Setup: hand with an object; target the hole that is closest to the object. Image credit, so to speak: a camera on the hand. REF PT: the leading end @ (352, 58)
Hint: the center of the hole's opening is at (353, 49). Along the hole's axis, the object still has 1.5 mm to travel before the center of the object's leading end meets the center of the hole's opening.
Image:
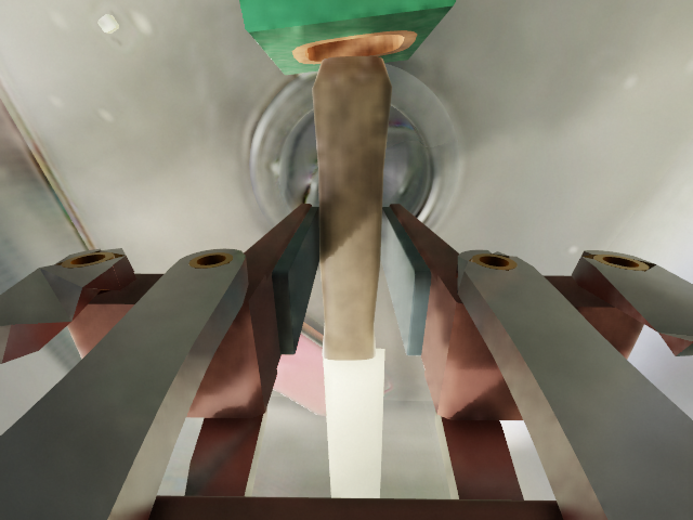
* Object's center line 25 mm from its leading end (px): (351, 147)
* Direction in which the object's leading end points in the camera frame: [0.01, -0.94, -0.34]
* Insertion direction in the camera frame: [-0.11, -0.91, -0.39]
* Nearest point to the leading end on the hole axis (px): (354, 55)
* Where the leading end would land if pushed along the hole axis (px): (352, 52)

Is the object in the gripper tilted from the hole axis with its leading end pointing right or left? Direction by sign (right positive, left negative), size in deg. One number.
+6

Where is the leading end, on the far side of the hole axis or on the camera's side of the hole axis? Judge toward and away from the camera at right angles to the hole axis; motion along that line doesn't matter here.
Far side

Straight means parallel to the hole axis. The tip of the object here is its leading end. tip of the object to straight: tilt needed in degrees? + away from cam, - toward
-4°

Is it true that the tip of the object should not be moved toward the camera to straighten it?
No
